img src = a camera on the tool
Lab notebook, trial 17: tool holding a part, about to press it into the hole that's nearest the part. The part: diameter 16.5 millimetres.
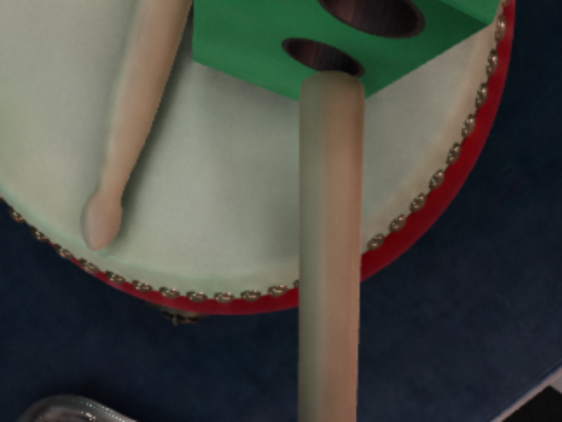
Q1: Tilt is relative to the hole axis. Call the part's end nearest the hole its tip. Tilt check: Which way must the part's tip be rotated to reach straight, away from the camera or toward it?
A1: The tip must be rotated 3° toward the camera.

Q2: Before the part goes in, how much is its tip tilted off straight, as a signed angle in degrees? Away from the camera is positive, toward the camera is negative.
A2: +3°

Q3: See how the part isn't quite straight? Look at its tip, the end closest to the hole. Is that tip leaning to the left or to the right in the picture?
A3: Left

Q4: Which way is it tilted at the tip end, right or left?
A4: left

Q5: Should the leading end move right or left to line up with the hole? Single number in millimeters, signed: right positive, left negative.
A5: -3.3

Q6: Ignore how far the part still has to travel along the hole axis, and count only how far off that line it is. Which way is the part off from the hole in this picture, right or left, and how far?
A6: Right, 3.3 mm

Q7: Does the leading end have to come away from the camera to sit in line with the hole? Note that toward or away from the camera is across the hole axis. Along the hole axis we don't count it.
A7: Yes

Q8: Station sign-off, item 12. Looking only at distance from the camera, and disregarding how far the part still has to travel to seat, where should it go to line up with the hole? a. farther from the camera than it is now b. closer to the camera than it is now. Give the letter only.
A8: a
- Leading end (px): [332, 78]
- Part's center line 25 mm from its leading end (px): [330, 183]
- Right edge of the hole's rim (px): [359, 72]
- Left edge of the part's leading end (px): [302, 76]
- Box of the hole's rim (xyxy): [286, 40, 359, 76]
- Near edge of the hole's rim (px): [326, 46]
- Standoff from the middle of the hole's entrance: 4.4 mm
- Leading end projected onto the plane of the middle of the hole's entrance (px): [337, 59]
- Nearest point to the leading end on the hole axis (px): [318, 77]
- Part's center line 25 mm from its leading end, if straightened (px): [306, 180]
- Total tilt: 15°
